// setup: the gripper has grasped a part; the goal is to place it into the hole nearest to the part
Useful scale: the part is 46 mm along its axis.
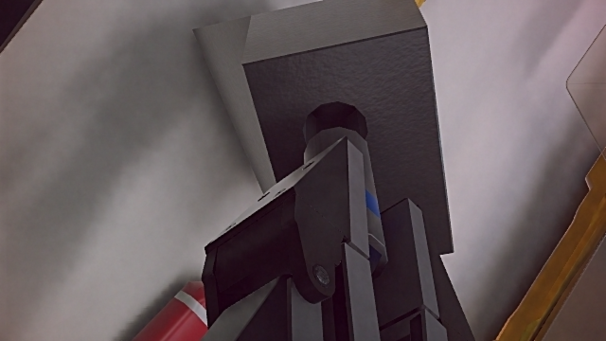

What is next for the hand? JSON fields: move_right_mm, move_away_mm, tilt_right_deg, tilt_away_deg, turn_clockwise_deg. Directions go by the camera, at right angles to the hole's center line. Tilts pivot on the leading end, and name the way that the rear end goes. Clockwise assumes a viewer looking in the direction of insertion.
{"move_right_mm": 0.3, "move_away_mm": -0.9, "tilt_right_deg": 0, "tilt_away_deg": -3, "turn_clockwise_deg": 0}
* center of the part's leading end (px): (336, 154)
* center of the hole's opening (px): (335, 130)
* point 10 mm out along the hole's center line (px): (336, 146)
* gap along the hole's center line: 12.9 mm
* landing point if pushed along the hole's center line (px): (334, 133)
